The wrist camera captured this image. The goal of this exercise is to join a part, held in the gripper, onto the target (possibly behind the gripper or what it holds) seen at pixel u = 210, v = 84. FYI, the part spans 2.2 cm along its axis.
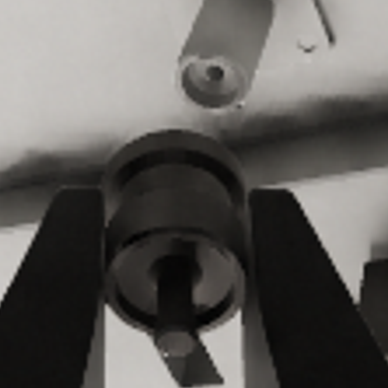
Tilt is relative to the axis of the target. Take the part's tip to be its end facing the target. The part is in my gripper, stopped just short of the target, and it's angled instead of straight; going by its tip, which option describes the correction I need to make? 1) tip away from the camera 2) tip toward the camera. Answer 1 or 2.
2

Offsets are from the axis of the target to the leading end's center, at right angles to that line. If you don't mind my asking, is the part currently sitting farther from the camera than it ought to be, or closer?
farther

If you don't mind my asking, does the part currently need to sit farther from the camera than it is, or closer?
closer

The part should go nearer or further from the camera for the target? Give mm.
Nearer, 5.7 mm.

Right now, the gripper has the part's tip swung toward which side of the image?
Left
